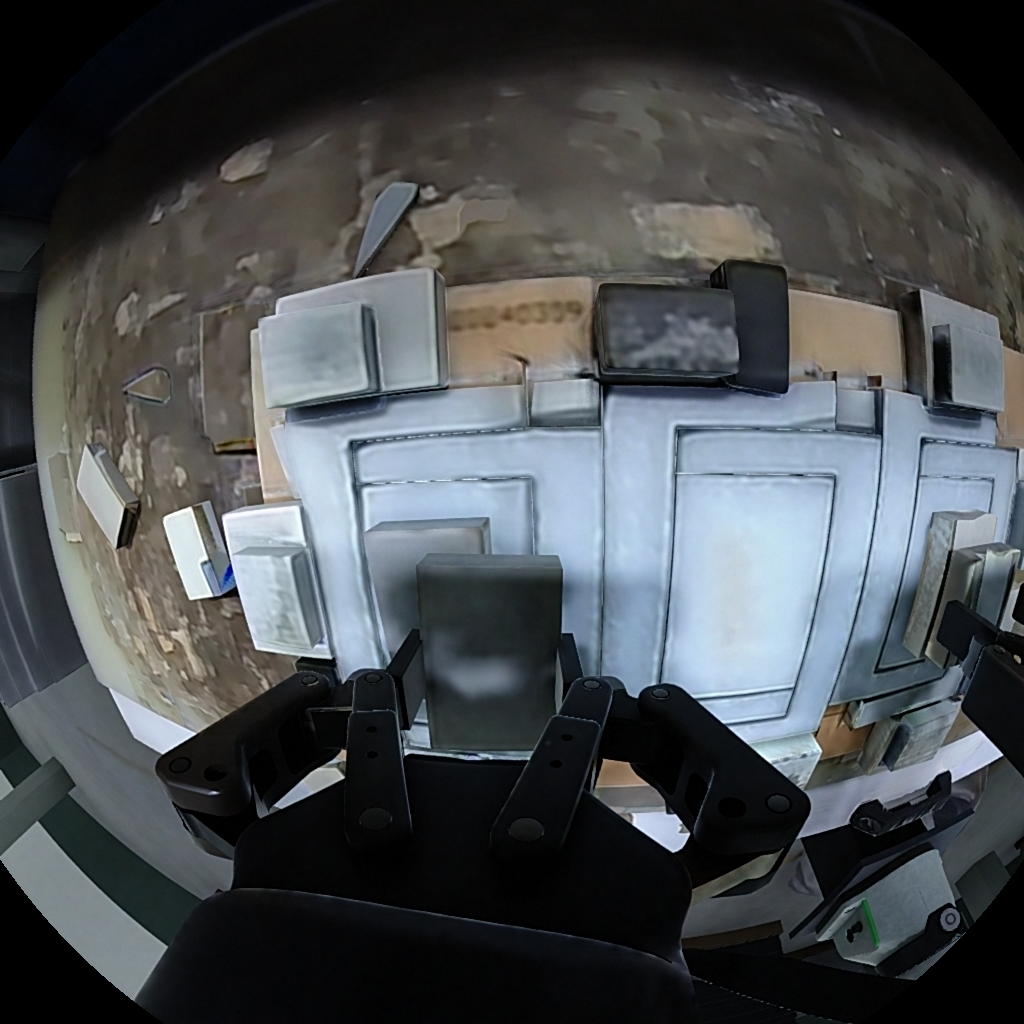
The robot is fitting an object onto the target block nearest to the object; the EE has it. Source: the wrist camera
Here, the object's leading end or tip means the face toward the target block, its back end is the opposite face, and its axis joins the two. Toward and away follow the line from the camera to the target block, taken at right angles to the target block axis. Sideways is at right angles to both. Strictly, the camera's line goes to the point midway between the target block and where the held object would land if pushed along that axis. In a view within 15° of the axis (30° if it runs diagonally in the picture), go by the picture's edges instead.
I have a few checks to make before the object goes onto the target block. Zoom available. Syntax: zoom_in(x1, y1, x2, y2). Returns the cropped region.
zoom_in(240, 400, 700, 860)
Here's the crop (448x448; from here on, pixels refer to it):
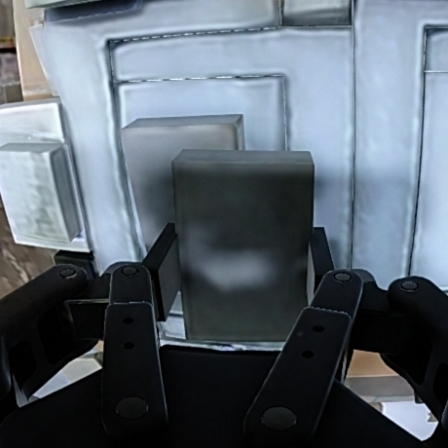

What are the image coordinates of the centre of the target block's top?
(186, 214)

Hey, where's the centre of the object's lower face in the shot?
(247, 242)

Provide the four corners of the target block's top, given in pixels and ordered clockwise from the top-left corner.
(119, 125), (235, 123), (250, 292), (149, 283)

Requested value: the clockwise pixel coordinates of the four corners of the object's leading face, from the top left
(180, 148), (312, 149), (305, 318), (193, 315)

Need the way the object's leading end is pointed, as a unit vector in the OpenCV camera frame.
[0.03, -0.15, 0.99]

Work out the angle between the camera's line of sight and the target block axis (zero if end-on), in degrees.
33.8 deg

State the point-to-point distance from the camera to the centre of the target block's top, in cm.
18.6 cm

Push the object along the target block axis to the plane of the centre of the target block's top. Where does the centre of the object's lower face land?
(251, 228)

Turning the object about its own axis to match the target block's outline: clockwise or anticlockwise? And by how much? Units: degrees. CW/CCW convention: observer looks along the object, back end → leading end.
anticlockwise, 2.9 deg

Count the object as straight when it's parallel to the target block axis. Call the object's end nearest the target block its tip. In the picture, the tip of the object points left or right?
left

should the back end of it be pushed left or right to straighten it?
left

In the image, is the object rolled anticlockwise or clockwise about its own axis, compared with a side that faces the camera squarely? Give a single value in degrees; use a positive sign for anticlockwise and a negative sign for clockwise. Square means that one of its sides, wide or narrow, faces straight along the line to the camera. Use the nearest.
+8.6

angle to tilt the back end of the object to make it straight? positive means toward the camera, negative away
-7.2°

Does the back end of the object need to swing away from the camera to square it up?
Yes
